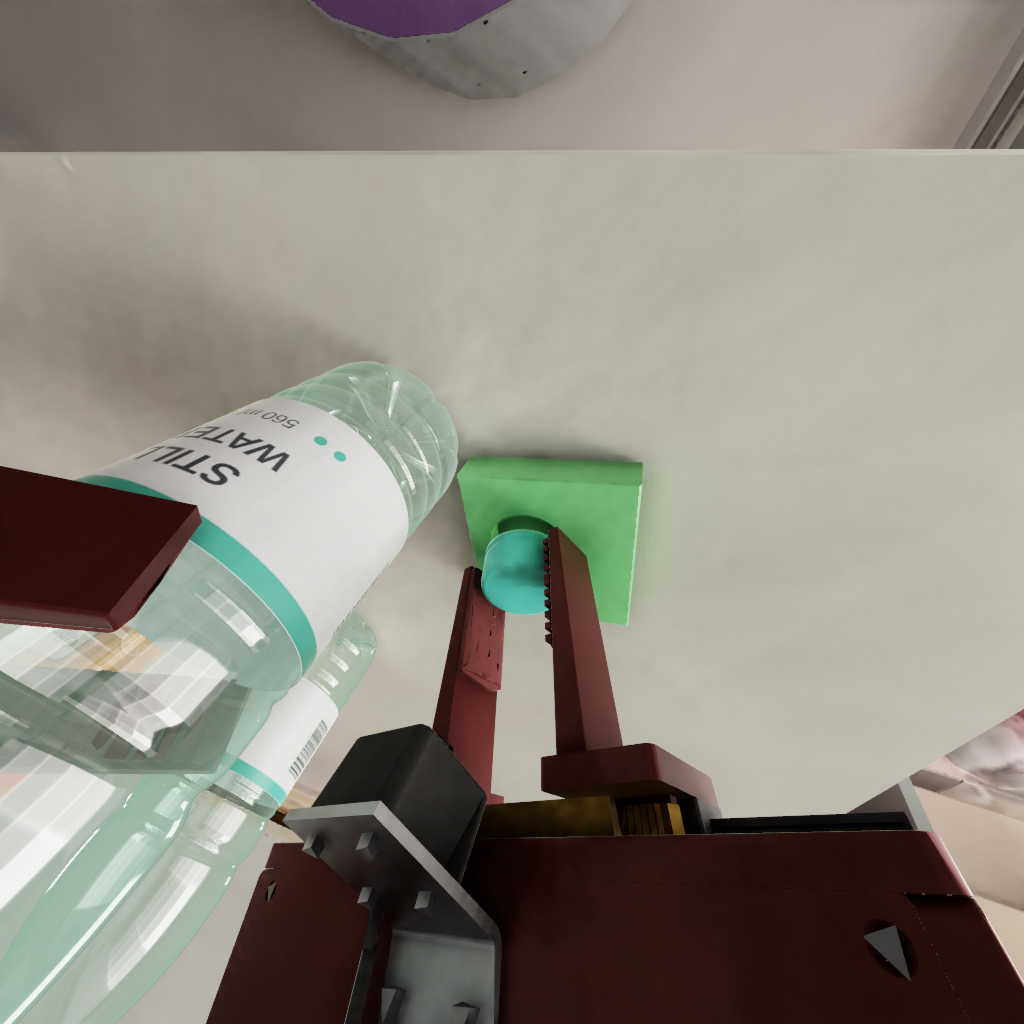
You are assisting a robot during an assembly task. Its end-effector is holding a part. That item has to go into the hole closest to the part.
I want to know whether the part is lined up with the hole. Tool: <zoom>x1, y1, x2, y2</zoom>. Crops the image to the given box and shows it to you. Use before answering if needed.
<zoom>470, 500, 610, 640</zoom>
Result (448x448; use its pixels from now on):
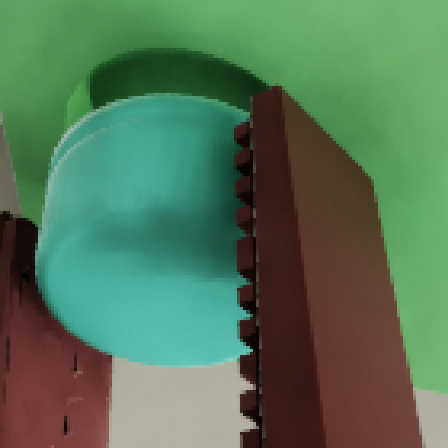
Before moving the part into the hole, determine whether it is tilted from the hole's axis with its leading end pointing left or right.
left
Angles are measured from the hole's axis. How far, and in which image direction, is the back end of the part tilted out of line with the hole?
11° to the right
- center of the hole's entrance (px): [186, 152]
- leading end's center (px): [175, 188]
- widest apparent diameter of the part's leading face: 255 px
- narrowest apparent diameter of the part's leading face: 175 px
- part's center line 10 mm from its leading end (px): [170, 247]
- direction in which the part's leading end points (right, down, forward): [0.10, -0.64, 0.76]
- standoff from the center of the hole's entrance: 6.8 mm
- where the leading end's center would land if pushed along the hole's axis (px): [188, 154]
